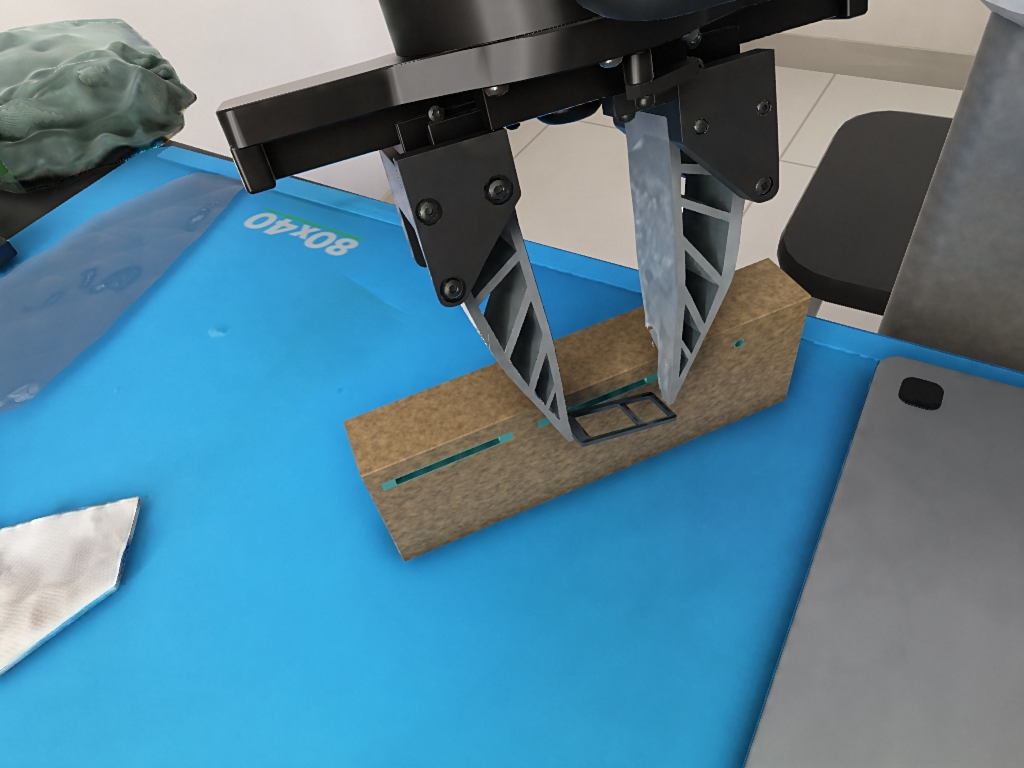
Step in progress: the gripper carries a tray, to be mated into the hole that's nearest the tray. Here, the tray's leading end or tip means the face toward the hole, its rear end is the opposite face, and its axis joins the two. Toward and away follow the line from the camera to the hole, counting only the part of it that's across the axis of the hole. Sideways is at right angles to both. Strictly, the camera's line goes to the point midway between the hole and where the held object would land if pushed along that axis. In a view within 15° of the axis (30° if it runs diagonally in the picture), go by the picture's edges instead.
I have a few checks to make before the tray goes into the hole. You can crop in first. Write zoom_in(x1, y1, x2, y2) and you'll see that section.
zoom_in(510, 280, 700, 470)
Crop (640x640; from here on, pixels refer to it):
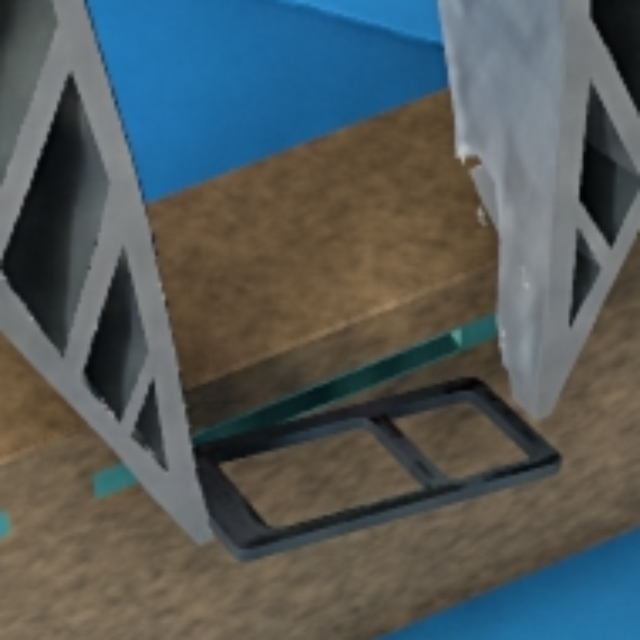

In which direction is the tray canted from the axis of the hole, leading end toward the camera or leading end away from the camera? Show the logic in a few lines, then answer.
Leading end at (321, 418)
10 mm back along its center line: (375, 485)
If it were straight, that would be at (376, 499)
The difference has a component of 10.2 px toward the camera
At about 6.55 px/mm, that's 10.2 / 6.55 = 1.6 mm
Its rear end leans asin(1.6 / 10) = 9° that way, so its leading end points away from the camera
Final answer: away

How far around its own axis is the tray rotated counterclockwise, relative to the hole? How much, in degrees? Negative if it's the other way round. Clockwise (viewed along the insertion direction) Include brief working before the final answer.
Across its leading end, its midline runs from (161, 458) to (475, 380)
Matched to the hole, that would run from (163, 483) to (476, 355)
So it's rolled about 11° clockwise
Final answer: -11

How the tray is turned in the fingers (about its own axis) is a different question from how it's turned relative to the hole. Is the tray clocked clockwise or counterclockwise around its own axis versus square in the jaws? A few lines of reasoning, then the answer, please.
Across its leading end, its midline runs from (161, 458) to (475, 380)
Square in the fingers, that would run from (163, 480) to (476, 358)
So it's rolled about 9° clockwise
Final answer: clockwise

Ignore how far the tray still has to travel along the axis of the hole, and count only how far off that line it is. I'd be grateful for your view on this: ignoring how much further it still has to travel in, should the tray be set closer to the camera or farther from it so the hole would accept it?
farther
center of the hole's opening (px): (300, 403)
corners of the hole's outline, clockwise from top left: (134, 460), (461, 328), (460, 349), (137, 480)
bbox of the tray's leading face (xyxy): [161, 374, 476, 465]
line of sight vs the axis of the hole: 54 deg
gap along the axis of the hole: 4.4 mm
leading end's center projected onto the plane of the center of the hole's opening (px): (299, 385)
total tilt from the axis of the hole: 10 deg
